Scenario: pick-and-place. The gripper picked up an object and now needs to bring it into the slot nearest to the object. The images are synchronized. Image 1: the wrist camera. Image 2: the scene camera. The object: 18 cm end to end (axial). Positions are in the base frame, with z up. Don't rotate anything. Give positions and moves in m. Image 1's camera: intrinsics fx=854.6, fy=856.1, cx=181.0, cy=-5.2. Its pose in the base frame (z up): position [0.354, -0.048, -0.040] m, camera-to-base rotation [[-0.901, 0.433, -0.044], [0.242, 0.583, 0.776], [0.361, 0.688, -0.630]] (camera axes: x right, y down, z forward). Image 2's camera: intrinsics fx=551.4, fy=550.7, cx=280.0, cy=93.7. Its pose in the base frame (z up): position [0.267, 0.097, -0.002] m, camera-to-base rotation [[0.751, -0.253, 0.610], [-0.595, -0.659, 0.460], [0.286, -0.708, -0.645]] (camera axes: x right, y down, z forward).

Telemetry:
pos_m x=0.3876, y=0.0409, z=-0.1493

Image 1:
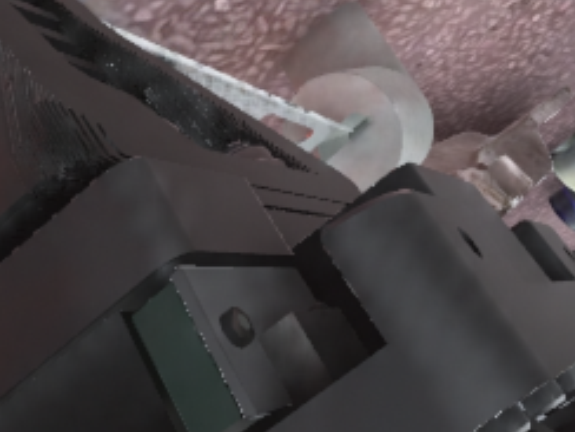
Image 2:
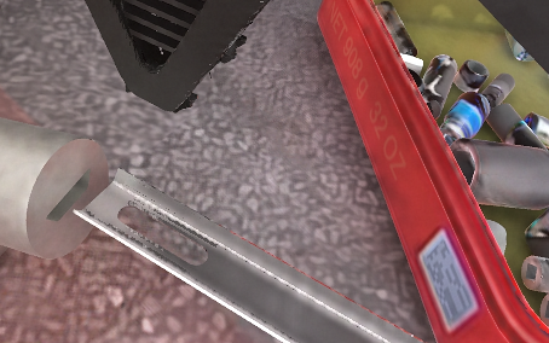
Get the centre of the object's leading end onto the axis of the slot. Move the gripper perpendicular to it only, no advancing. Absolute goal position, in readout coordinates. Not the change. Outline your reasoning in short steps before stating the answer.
Now at x=0.3876, y=0.0409, z=-0.1493
Move by x=-0.0038, y=-0.0023, z=-0.0001
x: 0.3876 - 0.0038 = 0.3838
y: 0.0409 - 0.0023 = 0.0386
z: -0.1493 - 0.0001 = -0.1494
=> x=0.3838, y=0.0386, z=-0.1494

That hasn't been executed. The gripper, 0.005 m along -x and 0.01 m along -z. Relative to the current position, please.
x=-0.0050, y=0.0000, z=-0.0100
